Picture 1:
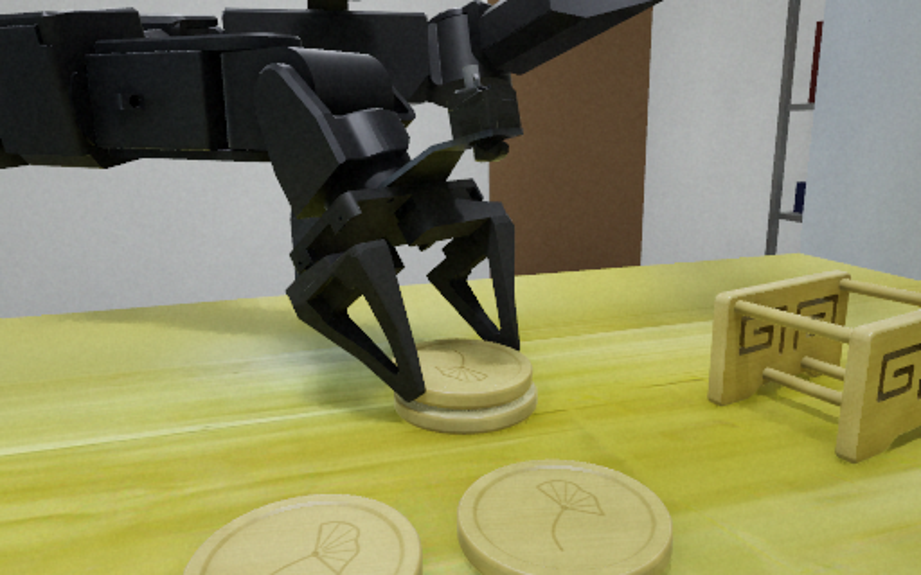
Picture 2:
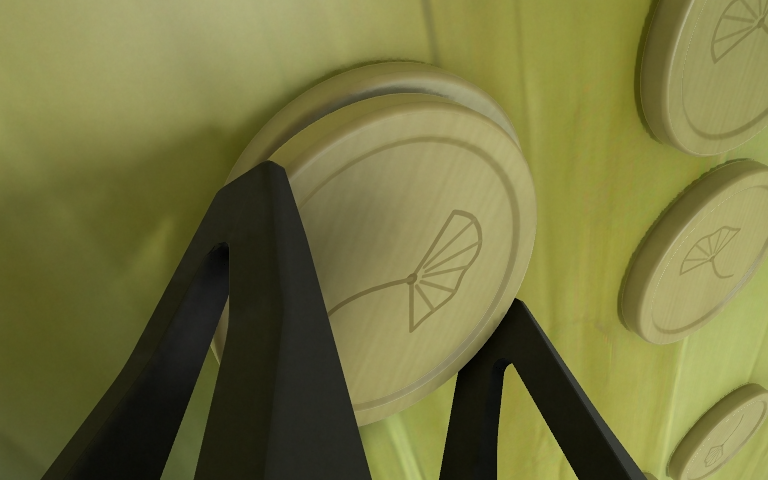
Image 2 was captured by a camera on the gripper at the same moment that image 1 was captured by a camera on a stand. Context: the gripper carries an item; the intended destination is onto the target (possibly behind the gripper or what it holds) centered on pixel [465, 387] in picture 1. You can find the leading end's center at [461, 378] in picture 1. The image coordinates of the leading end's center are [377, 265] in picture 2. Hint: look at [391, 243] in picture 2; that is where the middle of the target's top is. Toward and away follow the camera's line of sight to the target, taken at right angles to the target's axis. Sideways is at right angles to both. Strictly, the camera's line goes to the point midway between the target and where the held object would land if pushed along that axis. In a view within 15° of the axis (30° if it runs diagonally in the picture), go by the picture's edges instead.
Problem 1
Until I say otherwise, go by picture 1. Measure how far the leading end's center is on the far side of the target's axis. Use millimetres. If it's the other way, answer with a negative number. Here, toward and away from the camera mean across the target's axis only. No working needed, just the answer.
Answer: 5
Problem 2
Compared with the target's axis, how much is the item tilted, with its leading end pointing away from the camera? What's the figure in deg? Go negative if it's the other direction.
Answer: 2
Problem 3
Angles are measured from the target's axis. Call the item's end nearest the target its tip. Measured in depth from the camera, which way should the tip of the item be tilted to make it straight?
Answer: Toward the camera
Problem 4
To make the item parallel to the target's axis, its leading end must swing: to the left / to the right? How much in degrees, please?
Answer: 3° right
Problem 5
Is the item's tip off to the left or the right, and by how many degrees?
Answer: The left, 3°
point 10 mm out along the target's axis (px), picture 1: [465, 370]
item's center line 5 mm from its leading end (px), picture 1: [461, 370]
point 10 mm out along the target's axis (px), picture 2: [414, 267]
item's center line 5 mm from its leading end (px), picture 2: [389, 276]
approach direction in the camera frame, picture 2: [-0.48, -0.50, 0.72]
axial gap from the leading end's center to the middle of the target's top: 3 mm
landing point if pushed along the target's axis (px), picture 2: [370, 257]
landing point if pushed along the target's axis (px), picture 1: [461, 383]
